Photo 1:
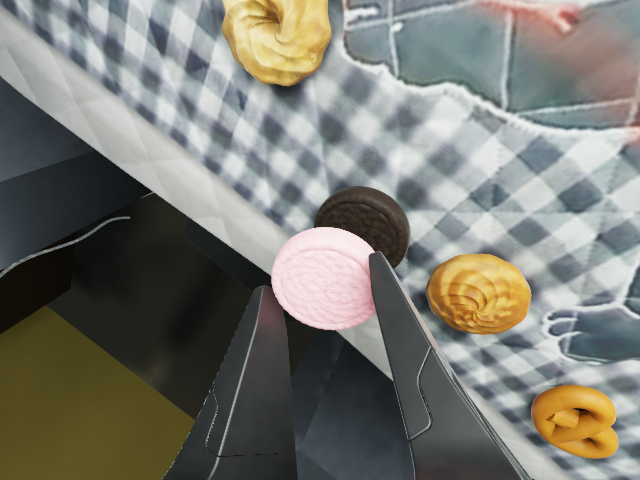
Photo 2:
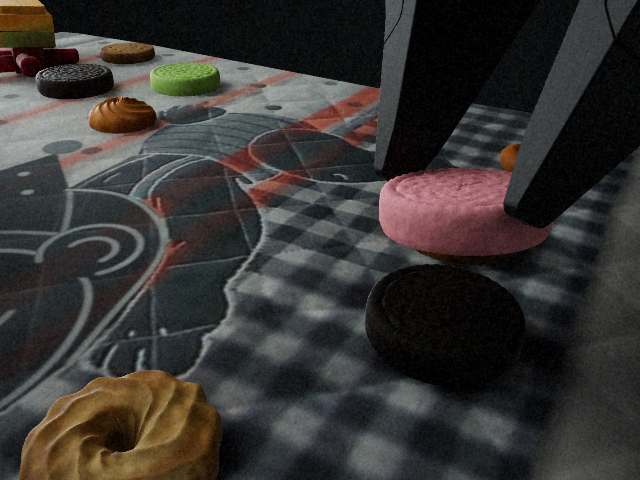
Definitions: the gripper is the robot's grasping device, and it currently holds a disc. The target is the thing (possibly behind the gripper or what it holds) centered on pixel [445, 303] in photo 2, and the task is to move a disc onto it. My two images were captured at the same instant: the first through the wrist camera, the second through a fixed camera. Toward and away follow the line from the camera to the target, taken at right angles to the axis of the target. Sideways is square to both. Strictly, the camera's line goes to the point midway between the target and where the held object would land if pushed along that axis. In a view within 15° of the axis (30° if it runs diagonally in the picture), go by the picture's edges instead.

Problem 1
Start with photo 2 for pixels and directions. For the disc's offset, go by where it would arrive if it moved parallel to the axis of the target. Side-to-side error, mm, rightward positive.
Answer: 1 mm
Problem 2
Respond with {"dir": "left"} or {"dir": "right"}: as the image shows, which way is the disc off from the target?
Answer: {"dir": "right"}
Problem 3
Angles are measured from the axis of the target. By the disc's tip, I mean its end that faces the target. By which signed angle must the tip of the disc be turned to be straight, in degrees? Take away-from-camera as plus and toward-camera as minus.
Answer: +10°
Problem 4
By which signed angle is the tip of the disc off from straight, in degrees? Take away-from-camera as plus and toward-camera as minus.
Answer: -10°
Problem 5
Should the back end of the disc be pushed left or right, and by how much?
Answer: Right, 7°
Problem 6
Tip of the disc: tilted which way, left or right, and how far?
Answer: 7° to the right
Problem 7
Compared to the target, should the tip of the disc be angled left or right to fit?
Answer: Left.
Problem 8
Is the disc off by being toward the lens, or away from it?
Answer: Toward the lens, 3 mm.
